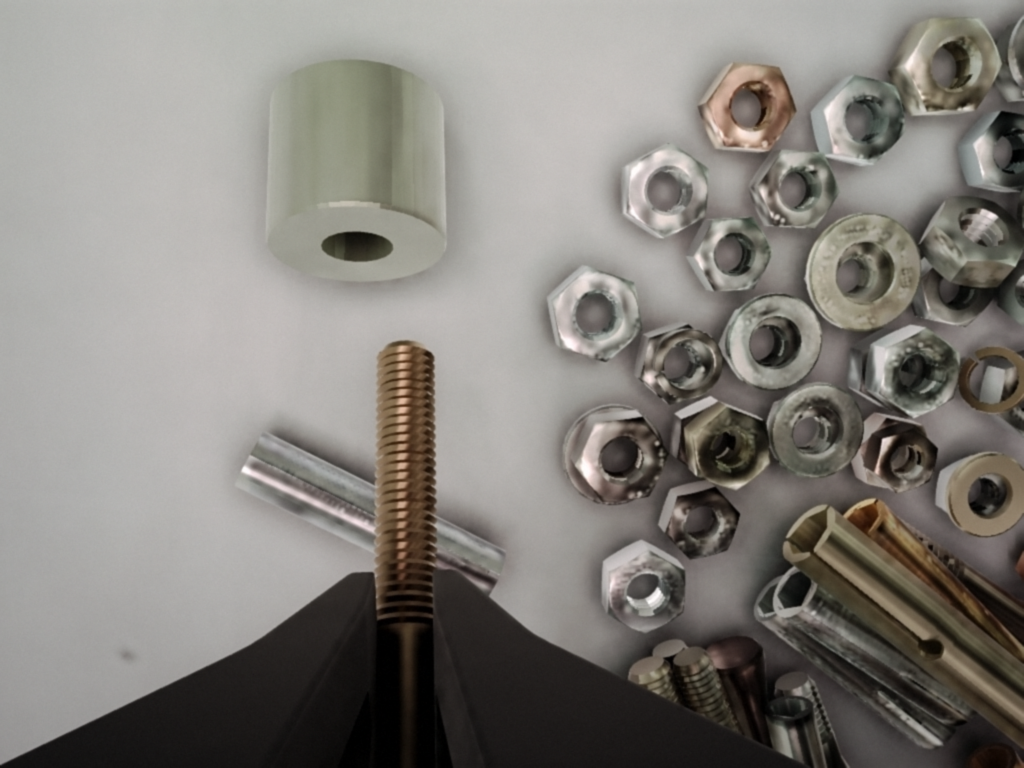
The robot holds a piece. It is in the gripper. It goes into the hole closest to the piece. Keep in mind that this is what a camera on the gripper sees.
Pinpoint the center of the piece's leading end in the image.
(405,351)

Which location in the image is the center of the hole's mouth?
(357,247)

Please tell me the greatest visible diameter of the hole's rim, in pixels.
73

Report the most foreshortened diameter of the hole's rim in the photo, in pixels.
30

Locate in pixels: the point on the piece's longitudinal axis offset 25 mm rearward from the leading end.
(405,531)

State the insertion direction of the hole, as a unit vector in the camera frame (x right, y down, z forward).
[-0.04, -0.96, 0.29]

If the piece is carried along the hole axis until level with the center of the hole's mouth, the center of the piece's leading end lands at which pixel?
(404,237)

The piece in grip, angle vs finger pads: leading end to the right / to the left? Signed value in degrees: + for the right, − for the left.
0

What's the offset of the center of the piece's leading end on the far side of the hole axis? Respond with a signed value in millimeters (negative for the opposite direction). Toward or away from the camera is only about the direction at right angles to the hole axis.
-3

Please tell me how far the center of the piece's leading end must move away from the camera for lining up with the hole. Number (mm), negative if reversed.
3

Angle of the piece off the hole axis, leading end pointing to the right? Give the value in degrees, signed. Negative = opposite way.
1

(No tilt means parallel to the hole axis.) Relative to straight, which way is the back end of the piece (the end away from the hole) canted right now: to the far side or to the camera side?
Camera side

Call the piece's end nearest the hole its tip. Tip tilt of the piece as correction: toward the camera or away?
As correction, the tip should be tilted 9° toward the camera.
